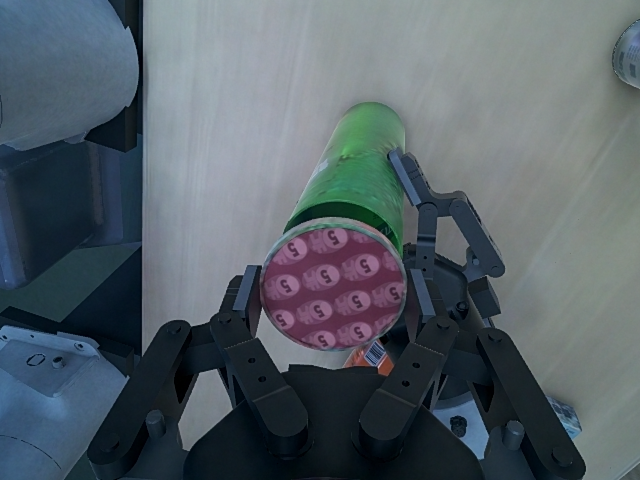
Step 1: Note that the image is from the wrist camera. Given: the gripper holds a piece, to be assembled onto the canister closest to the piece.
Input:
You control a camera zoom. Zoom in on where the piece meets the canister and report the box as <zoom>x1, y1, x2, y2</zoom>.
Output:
<zoom>170, 100, 440, 370</zoom>
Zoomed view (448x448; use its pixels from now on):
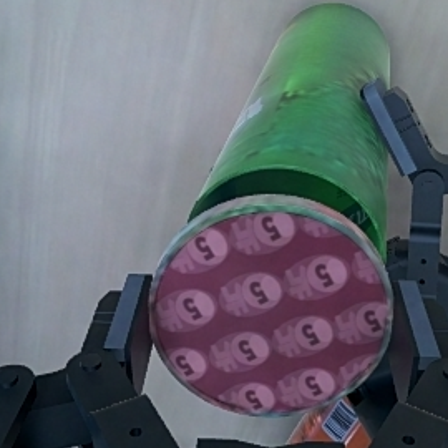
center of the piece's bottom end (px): (270, 305)
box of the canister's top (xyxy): [183, 164, 386, 337]
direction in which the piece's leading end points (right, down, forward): [0.02, -0.41, 0.91]
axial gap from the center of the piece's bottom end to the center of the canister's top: 24.9 mm
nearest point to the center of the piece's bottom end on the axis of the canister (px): (270, 302)
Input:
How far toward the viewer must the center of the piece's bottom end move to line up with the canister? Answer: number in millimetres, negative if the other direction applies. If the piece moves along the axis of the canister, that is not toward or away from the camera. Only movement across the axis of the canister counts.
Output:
+0.9
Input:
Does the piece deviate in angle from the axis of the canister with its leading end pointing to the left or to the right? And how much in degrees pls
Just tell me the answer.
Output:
left, 8°
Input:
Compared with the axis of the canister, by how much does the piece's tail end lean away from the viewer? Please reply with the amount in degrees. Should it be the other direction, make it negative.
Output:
-9
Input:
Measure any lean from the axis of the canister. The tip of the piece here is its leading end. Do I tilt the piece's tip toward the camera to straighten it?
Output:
Yes.
